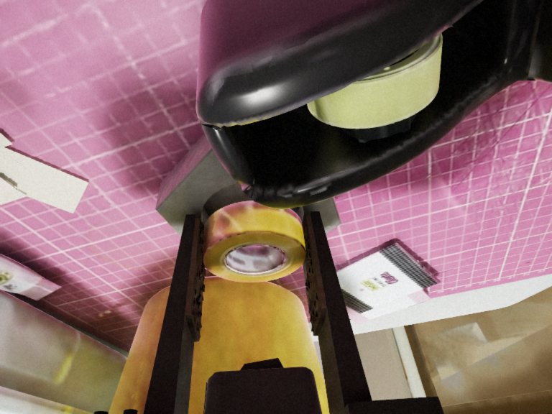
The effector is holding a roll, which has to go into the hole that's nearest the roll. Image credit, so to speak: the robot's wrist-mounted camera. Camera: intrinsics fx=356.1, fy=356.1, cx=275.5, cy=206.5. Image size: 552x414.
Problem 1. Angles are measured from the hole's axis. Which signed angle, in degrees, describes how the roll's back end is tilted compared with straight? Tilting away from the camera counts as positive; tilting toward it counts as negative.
+4.8°
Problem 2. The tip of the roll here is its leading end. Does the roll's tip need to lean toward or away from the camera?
It needs to lean away from the camera.
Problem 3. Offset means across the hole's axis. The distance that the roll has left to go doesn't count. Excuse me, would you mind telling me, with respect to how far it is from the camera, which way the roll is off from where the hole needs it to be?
Too far from the camera
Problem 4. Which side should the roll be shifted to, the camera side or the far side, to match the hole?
The camera side, 2 mm.
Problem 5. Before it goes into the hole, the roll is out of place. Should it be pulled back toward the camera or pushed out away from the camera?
Pulled back
